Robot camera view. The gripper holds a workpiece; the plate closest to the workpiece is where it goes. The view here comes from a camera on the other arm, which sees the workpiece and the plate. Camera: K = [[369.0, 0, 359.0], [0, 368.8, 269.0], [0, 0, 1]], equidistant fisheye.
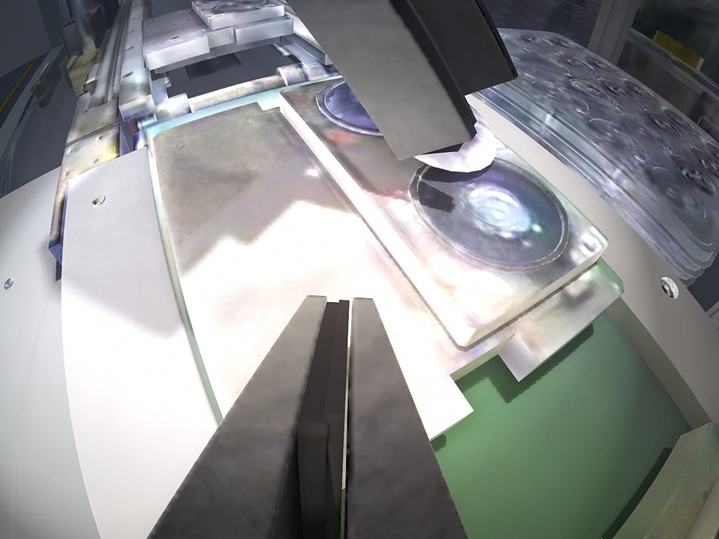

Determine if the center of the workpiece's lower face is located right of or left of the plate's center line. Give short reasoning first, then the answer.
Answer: Leading end at [437, 121], plate at [426, 143]
Gap along the axis ≈ 7.7 mm
Pushed straight on, it lands at [433, 140]
Its miss has a component of 6.1 px right
Scale that way ≈ 2.91 px/mm
Offset = 6.1 / 2.91 = 2.1 mm
So: right
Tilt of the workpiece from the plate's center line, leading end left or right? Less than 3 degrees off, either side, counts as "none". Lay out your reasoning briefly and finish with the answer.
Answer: Leading end at [437, 121]
10 mm back along its center line: [449, 99]
If it were straight, that would be at [442, 95]
The difference has a component of 7.0 px right
At about 3.15 px/mm, that's 7.0 / 3.15 = 2.2 mm
Its top leans asin(2.2 / 10) = 13° that way, so its leading end points left
So: left
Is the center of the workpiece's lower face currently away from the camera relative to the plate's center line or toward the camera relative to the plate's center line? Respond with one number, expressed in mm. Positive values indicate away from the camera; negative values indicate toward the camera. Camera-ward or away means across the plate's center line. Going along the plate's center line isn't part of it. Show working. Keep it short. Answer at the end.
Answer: Leading end at [437, 121], plate at [426, 143]
Gap along the axis ≈ 7.7 mm
Pushed straight on, it lands at [433, 140]
Its miss has a component of 4.7 px away from the camera
Scale that way ≈ 1.51 px/mm
Offset = 4.7 / 1.51 = 3.1 mm
So: +3.1
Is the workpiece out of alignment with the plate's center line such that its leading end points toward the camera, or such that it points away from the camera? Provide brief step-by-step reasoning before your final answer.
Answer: Leading end at [437, 121]
10 mm back along its center line: [449, 99]
If it were straight, that would be at [442, 95]
The difference has a component of 1.4 px toward the camera
At about 1.27 px/mm, that's 1.4 / 1.27 = 1.1 mm
Its top leans asin(1.1 / 10) = 6° that way, so its leading end points away from the camera
So: away
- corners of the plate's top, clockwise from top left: [276, 89], [401, 66], [613, 240], [474, 331]
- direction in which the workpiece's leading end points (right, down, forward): [-0.23, 0.44, 0.87]
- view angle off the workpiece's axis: 56 degrees
